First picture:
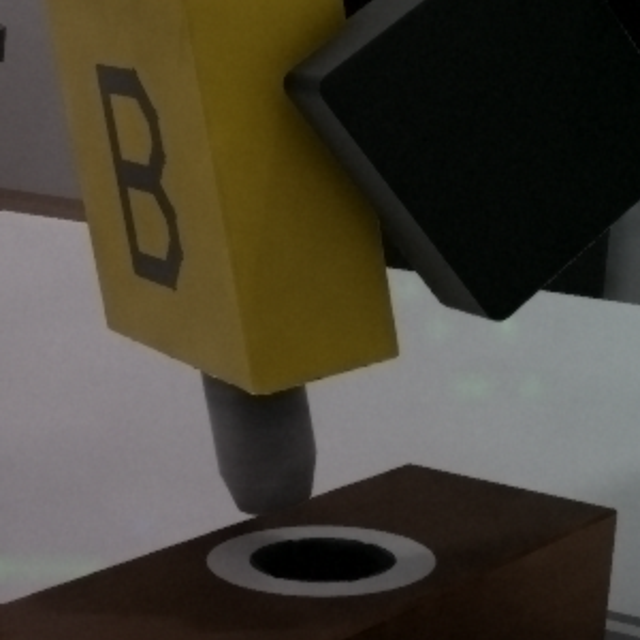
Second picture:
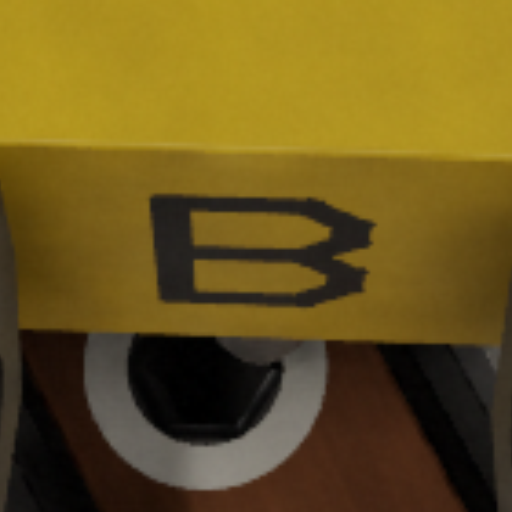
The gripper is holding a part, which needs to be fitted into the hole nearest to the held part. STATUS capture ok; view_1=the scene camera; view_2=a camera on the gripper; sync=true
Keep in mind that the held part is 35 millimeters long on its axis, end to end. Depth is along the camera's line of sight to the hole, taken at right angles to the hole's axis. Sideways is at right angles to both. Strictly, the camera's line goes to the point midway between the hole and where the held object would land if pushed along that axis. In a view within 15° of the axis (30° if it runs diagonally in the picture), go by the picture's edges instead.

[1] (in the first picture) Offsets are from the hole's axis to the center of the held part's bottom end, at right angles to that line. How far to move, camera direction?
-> 2.2 mm toward the camera.
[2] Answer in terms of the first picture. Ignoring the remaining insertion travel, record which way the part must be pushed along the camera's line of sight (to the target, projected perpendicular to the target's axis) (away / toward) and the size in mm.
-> Toward, 2.2 mm
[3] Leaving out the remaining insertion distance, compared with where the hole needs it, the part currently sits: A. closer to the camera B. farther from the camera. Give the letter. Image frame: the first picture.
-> B
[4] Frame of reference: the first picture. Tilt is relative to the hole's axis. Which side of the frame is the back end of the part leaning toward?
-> Left
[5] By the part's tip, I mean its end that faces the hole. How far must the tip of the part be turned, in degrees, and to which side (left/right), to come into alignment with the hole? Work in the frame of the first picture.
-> 13.4 degrees, left
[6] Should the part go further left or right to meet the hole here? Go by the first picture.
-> right
